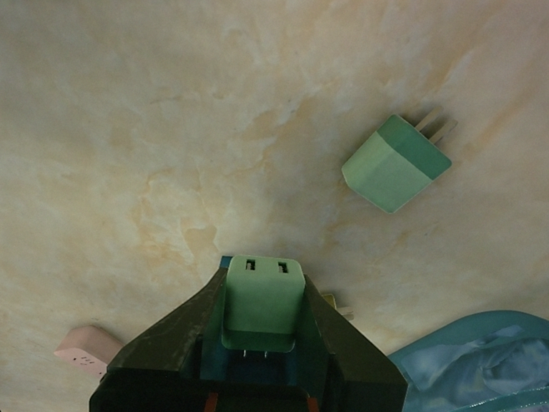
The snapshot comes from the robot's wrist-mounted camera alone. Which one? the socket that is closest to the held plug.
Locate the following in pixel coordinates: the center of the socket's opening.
(257, 358)

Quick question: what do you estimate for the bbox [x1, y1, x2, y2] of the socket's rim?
[219, 334, 291, 386]

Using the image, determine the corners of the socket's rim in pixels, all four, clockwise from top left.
(228, 334), (290, 339), (291, 386), (219, 381)

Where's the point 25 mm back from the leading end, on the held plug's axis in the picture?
(259, 322)

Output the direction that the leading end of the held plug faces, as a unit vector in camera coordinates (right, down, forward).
[-0.12, 0.96, 0.24]

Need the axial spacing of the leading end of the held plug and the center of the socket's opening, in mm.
7

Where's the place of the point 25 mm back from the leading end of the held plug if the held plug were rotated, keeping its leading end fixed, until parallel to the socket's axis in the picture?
(257, 336)

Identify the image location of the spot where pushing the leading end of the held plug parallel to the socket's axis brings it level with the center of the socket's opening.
(254, 361)

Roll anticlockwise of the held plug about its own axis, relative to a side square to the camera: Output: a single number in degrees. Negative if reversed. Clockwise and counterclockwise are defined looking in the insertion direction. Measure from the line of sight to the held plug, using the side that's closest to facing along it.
5

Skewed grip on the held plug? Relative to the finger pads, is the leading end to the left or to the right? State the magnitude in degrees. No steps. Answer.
0°

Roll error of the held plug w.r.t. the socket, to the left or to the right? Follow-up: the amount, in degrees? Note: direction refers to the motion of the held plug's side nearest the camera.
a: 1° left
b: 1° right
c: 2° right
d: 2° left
c

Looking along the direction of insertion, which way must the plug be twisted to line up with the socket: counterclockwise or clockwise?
clockwise

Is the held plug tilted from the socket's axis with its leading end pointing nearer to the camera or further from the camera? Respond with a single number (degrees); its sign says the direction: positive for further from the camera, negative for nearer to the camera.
-21

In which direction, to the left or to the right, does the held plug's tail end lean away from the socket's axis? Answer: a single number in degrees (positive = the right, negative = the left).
1

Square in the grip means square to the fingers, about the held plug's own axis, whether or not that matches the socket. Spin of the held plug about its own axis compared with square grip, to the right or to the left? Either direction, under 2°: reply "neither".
neither

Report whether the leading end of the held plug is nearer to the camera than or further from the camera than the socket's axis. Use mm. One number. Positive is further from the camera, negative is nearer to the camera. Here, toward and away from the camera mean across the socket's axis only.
-2
